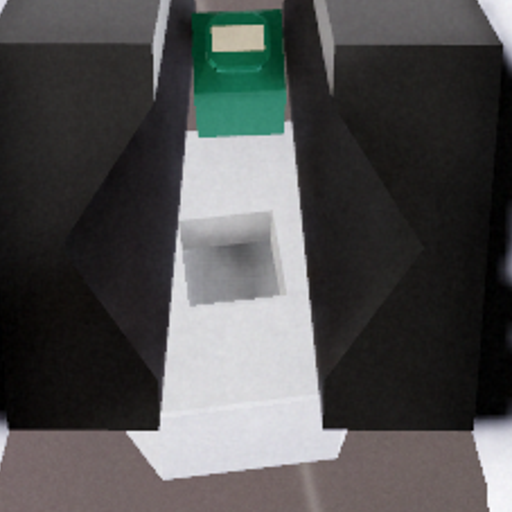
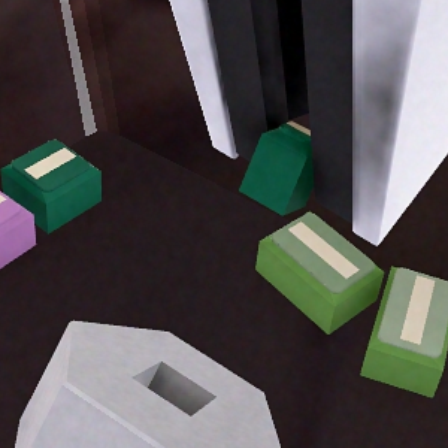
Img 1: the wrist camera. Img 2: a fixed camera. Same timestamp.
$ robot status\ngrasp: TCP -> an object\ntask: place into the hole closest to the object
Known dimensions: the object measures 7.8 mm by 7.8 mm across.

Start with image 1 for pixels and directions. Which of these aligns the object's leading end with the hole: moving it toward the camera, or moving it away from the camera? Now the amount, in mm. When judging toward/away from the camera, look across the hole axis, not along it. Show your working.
Image 1: leading end at [239, 97], hole at [231, 257]
Image 2: leading end at [272, 198], hole at [175, 387]
Let g be the gap along the axis, d the offset away from image 1's camera, and s the offset to the right in image 1
s ≈ 0.3 mm
In image 1 it looks 14.7 mm out along the axis: 0.48 g + 0.88 d = 14.7
In image 2 it looks 30.5 mm out along the axis: 0.91 g + 0.38 d - 0.15 s = 30.5
Solving: g = 34.4 mm, d = -2.1 mm
Answer: Away, 2.1 mm

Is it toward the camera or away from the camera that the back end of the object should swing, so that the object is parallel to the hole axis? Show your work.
Leading end at [239, 97]
10 mm back along its center line: [238, 48]
If it were straight, that would be at [240, 31]
The difference has a component of 16.0 px toward the camera
At about 9.27 px/mm, that's 16.0 / 9.27 = 1.7 mm
Its back end leans asin(1.7 / 10) = 10° that way, so its leading end points away from the camera
Answer: Away

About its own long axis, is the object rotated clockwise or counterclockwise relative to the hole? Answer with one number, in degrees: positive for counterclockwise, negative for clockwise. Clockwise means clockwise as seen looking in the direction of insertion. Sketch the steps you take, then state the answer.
Across its leading end, its midline runs from [196, 99] to [281, 95]
Matched to the hole, that would run from [196, 102] to [281, 91]
So it's rolled about 5° clockwise
Answer: -5
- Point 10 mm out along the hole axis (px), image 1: [232, 212]
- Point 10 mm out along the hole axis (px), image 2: [204, 333]
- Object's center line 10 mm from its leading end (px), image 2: [297, 139]
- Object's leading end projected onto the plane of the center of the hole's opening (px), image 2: [171, 390]
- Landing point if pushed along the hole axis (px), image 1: [234, 270]
